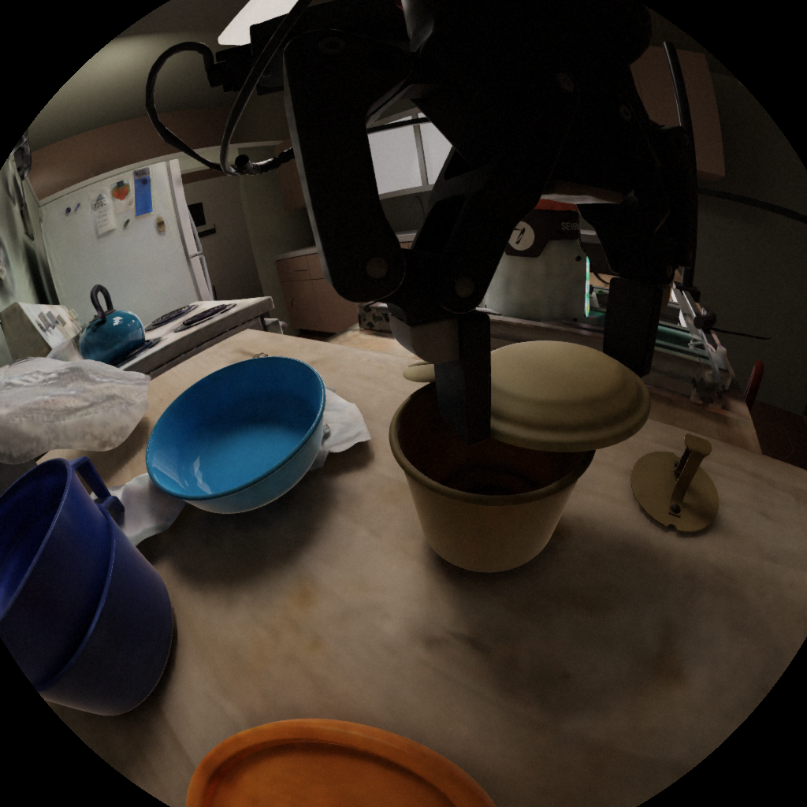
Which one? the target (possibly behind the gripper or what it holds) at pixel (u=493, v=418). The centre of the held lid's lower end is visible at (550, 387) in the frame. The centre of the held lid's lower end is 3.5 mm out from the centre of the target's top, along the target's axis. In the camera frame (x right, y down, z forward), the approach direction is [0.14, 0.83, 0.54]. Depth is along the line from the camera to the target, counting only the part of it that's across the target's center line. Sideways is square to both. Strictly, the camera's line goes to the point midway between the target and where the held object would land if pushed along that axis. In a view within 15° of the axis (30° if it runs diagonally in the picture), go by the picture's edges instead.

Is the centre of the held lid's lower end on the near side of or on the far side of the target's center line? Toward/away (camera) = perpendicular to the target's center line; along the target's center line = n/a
Far side
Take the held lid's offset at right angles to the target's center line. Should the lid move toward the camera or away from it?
toward
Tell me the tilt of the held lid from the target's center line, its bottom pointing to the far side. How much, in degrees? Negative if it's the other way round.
-3
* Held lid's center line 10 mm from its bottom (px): (552, 362)
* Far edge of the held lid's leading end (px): (547, 351)
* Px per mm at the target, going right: 2.9
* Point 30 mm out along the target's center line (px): (494, 333)
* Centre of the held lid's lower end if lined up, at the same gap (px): (493, 409)
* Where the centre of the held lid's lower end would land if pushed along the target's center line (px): (549, 396)
